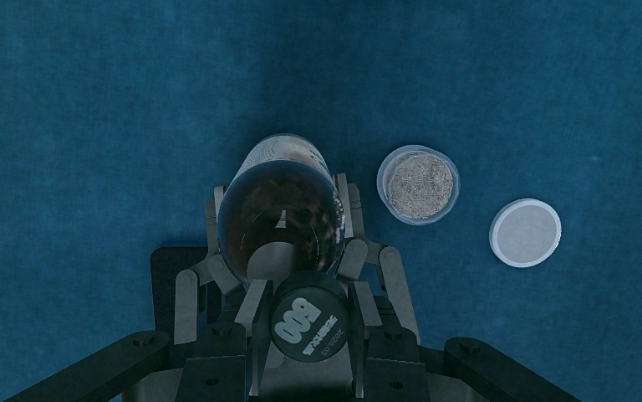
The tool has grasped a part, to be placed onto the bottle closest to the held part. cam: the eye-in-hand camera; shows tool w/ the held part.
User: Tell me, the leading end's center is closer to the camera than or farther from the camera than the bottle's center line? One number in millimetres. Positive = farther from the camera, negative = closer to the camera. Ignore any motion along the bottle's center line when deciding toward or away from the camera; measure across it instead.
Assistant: 10.3
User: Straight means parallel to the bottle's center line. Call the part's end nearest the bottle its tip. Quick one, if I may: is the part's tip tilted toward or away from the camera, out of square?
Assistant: Away
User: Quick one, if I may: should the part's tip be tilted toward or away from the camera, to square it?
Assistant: Toward
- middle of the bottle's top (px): [278, 271]
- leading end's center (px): [310, 306]
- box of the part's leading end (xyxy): [272, 270, 348, 341]
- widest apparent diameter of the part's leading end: 76 px
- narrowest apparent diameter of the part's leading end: 71 px
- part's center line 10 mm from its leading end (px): [309, 318]
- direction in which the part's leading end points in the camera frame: [-0.01, -0.19, 0.98]
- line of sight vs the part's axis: 24.7°
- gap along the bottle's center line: 8.3 mm
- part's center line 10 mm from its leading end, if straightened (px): [311, 320]
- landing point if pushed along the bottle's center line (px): [309, 295]
